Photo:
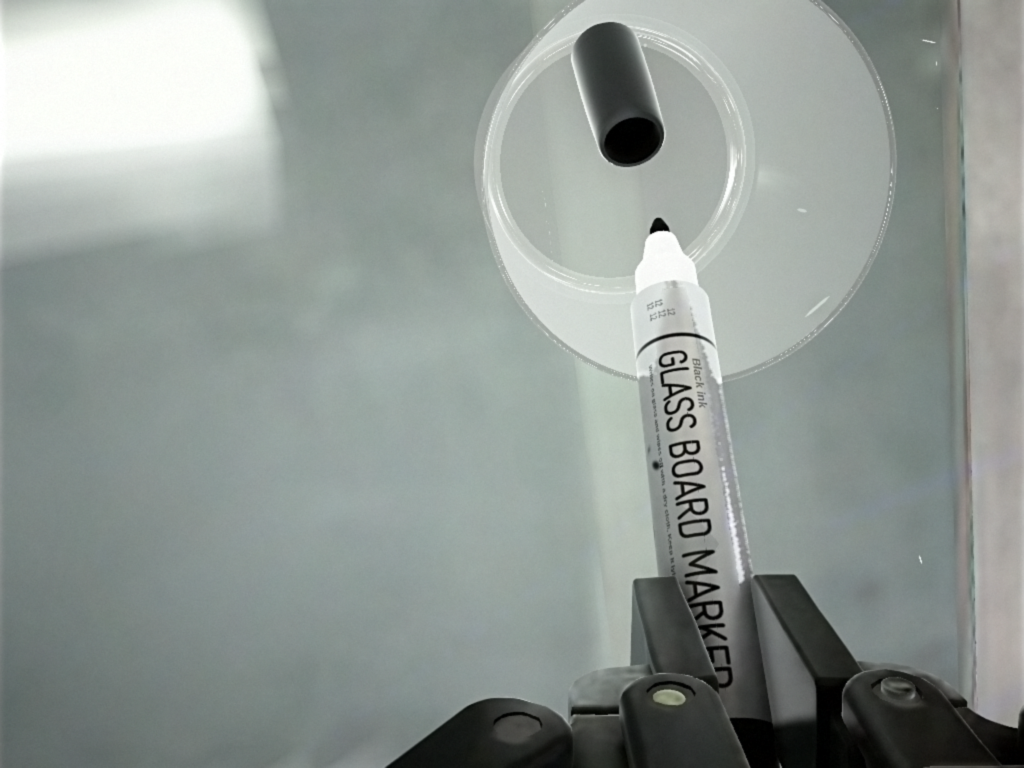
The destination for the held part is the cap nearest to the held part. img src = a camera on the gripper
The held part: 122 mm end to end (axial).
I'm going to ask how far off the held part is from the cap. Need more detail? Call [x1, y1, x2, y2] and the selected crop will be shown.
[460, 10, 770, 320]
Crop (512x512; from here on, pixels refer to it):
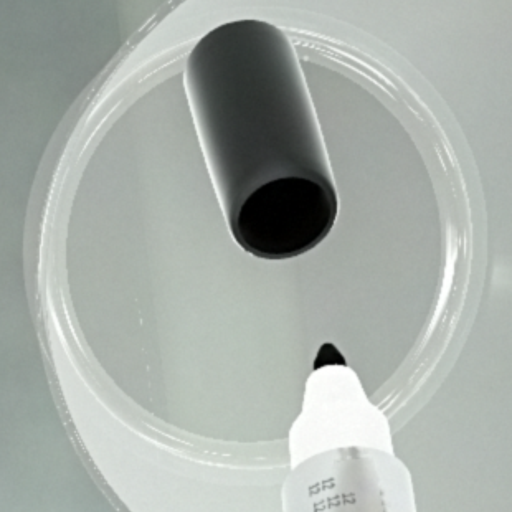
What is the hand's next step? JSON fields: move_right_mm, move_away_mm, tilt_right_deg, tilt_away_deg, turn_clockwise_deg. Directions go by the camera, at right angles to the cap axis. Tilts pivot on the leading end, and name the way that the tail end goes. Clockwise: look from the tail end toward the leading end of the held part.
{"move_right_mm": -0.4, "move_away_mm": 3.3, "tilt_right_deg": 7, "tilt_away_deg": -2, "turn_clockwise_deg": 0}
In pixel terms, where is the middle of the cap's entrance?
x=284, y=216
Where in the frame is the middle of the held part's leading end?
x=327, y=345
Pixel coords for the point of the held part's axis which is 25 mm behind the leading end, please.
x=346, y=494
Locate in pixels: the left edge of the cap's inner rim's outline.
x=239, y=231
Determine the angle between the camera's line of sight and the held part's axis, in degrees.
46°
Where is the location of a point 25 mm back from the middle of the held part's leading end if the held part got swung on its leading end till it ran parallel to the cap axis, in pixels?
x=369, y=483
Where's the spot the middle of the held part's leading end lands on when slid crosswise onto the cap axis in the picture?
x=329, y=364
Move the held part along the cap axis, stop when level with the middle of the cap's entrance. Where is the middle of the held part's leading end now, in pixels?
x=281, y=198
